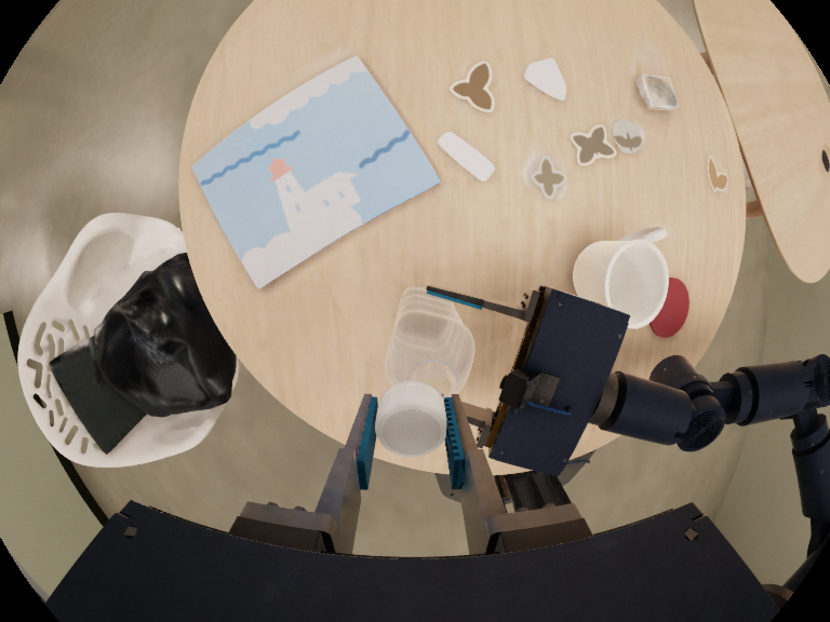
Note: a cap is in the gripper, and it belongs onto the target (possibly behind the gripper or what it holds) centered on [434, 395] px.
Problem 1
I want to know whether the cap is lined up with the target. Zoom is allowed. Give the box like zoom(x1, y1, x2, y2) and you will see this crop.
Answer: zoom(340, 330, 500, 490)
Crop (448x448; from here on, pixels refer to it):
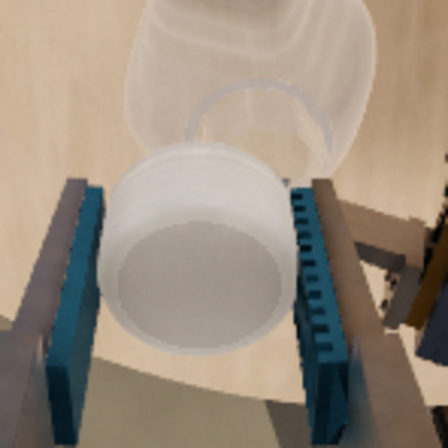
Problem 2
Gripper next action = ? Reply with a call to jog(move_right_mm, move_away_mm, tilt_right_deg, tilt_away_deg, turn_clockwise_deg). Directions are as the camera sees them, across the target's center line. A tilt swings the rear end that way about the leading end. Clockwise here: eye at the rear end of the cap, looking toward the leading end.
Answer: jog(12.6, 5.4, 0, -4, 0)
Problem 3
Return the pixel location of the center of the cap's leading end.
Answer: [199, 213]
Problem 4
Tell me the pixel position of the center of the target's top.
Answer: [264, 182]
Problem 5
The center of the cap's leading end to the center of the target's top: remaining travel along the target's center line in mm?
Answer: 21.3 mm
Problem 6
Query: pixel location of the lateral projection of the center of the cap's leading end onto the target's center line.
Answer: [271, 235]
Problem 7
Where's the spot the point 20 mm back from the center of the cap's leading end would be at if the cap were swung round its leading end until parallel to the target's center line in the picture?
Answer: [198, 274]
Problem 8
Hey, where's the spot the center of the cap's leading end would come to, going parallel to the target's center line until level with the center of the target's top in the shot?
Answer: [200, 162]
